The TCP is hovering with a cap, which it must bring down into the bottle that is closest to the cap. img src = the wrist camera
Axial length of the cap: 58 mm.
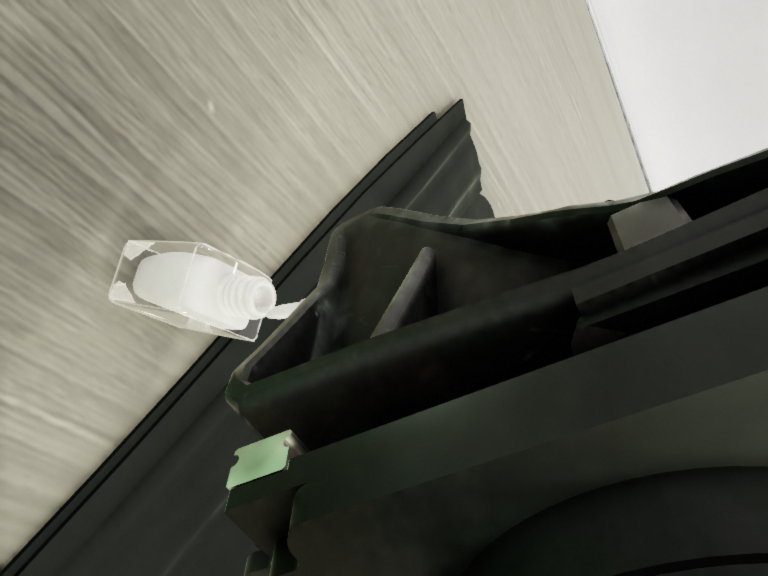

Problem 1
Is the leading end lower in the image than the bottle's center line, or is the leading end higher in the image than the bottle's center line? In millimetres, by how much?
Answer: lower, 4 mm

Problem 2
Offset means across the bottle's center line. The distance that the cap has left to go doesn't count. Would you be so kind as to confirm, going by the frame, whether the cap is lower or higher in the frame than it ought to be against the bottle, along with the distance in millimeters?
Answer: Lower, 4 mm

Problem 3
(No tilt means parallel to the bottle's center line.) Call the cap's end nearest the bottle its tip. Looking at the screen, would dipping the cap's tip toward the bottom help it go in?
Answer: No

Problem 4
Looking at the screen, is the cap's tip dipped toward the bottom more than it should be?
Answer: Yes

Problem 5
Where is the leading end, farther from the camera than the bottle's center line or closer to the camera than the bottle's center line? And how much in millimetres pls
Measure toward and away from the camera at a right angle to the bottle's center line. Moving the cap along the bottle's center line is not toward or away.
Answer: closer, 2 mm

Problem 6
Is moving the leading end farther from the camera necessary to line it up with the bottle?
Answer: yes
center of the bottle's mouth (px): (263, 299)
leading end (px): (268, 314)
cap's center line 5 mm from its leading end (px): (283, 311)
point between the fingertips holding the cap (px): (433, 254)
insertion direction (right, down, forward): [-0.82, -0.08, 0.57]
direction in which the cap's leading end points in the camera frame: [-0.84, 0.18, 0.52]
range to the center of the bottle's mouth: 20.8 cm
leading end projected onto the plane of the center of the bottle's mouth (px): (256, 313)
